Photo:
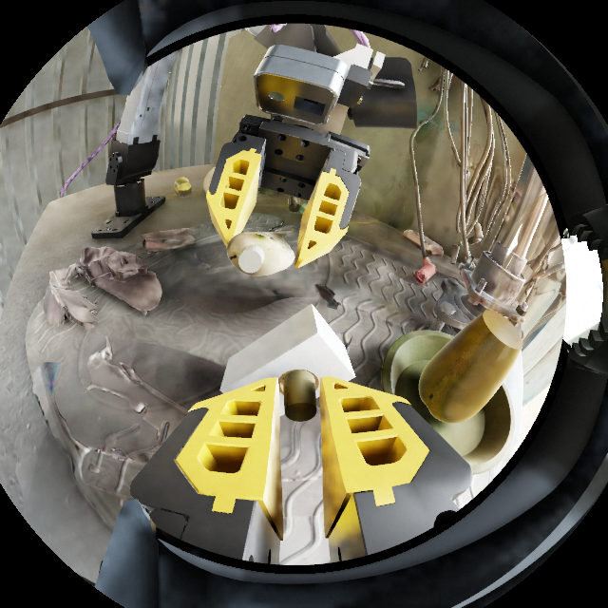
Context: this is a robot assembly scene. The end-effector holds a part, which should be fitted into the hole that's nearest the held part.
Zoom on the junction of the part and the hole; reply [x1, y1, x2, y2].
[250, 330, 360, 440]
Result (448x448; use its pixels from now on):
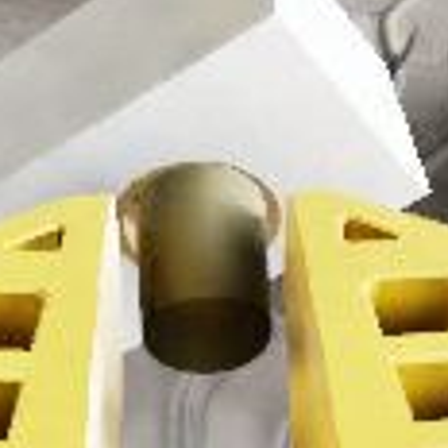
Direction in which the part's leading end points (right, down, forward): [-0.05, -0.43, 0.90]
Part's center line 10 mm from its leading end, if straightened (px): x=205, y=277
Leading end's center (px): x=199, y=209
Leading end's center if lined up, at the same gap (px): x=198, y=250

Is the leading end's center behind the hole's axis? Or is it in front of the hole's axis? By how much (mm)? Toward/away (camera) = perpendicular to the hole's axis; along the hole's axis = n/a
6.4 mm in front

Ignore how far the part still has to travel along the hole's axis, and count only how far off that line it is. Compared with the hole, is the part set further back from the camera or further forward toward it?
Further forward
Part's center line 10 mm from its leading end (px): x=203, y=277
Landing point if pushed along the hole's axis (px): x=197, y=183
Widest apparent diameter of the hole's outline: 142 px
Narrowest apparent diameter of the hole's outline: 99 px

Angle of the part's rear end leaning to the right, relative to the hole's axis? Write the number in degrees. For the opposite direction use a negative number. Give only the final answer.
-1
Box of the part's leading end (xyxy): [134, 161, 263, 253]
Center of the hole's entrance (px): x=196, y=224
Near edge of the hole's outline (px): x=191, y=171
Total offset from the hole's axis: 6.4 mm
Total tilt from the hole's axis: 1 degree
